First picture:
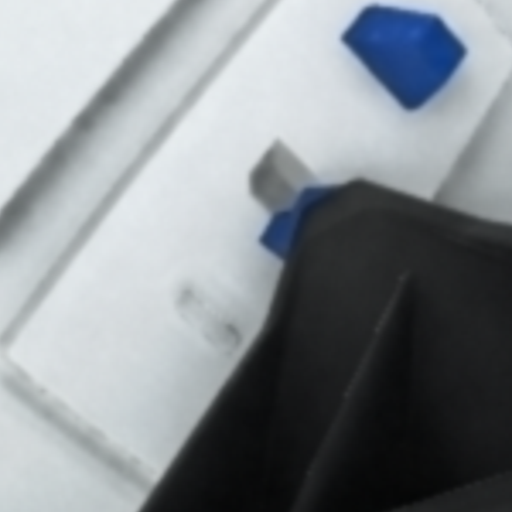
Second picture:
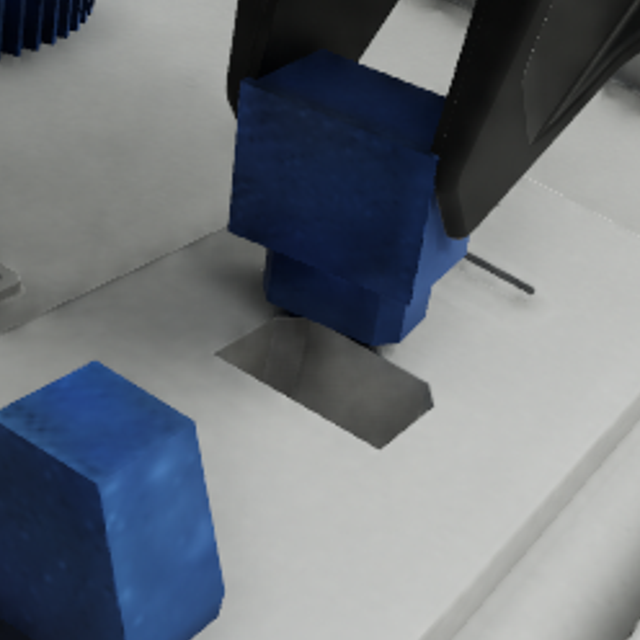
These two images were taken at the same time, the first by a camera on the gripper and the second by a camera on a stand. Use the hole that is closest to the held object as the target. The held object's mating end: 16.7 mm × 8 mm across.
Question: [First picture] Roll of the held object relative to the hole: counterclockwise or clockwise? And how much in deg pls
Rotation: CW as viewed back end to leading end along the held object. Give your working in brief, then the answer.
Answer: Across its leading end, its midline runs from [290, 267] to [309, 230]
Matched to the hole, that would run from [288, 266] to [311, 231]
So it's rolled about 5° counterclockwise
Answer: 5° counterclockwise

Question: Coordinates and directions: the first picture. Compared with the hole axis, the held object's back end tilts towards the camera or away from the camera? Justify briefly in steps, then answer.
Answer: If it were straight, the held object would be seen about 33° from end-on
It's seen about 37° from end-on
Its back end leans 37 - 33 = 4° away from the camera, so its leading end points towards the camera
Answer: away
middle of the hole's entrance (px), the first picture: [297, 196]
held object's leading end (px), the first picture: [299, 248]
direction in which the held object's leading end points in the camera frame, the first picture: [-0.63, -0.03, 0.78]
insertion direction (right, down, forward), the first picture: [-0.58, -0.03, 0.82]
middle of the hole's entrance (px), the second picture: [333, 373]
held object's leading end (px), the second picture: [339, 306]
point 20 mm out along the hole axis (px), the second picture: [372, 213]
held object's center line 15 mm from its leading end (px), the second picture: [357, 190]
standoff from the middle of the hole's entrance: 1.6 mm
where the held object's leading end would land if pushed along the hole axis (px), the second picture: [336, 318]
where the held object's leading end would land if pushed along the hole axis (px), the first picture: [295, 248]

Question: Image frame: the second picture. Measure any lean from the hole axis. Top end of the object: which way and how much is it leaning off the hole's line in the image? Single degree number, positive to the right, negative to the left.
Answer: -4°

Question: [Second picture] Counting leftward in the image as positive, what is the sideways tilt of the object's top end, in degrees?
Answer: 4°
